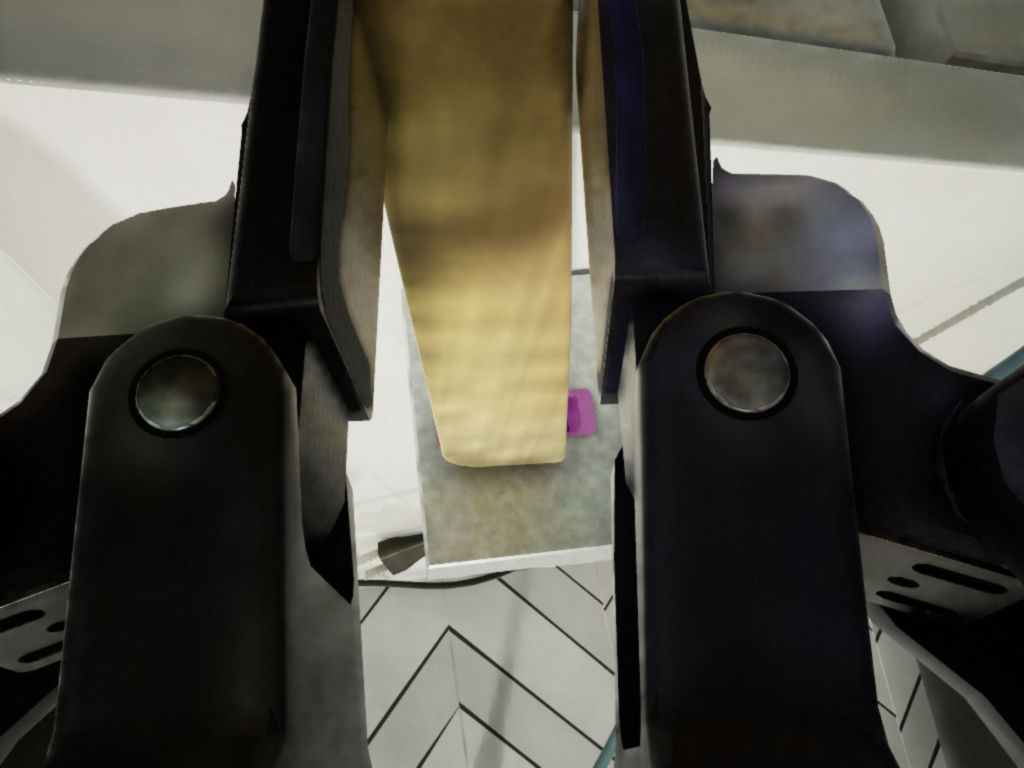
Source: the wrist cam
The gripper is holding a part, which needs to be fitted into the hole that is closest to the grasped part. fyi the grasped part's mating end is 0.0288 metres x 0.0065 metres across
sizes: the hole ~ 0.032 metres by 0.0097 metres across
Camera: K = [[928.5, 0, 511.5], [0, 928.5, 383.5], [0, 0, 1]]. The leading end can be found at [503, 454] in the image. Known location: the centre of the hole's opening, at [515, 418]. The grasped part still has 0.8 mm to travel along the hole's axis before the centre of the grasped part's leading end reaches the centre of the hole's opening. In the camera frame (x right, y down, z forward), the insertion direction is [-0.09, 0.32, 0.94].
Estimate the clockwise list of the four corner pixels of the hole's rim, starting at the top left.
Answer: [448, 405], [576, 393], [582, 430], [453, 443]
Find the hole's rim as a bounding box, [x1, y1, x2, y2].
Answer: [448, 393, 582, 443]
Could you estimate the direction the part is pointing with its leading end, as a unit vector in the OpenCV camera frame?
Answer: [0.00, 0.33, 0.94]
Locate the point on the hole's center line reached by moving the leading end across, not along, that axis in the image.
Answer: [516, 417]
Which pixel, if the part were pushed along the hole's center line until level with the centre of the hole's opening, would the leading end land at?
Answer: [502, 455]
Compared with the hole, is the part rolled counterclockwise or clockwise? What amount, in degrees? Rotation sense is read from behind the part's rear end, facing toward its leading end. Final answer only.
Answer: 5° clockwise
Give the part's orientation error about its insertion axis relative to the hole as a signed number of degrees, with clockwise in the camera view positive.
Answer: 5°
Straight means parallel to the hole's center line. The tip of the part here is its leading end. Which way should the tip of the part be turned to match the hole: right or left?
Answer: Left
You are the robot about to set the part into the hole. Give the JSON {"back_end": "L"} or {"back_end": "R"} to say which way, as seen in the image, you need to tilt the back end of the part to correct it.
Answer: {"back_end": "R"}
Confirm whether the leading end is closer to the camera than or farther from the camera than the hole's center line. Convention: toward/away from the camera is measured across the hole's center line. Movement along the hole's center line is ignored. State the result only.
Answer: Closer
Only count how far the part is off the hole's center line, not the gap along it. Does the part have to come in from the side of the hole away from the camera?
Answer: No
